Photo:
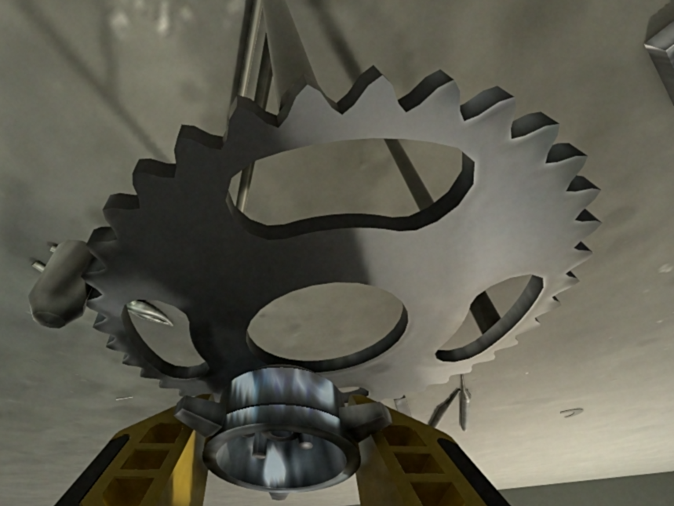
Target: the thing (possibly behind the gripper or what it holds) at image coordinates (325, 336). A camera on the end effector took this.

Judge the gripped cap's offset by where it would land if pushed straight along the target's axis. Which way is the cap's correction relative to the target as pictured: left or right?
Right
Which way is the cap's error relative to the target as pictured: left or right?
Left
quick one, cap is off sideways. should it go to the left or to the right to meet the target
to the right
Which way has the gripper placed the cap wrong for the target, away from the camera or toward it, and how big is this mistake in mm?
Away from the camera, 31.4 mm.
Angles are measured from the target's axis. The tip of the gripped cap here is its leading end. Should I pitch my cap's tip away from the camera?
No.
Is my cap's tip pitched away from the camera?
Yes.
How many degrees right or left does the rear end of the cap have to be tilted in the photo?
3° right.
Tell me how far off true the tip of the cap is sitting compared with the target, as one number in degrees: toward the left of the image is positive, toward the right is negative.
-3°
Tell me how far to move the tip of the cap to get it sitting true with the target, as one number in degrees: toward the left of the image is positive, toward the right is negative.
3°
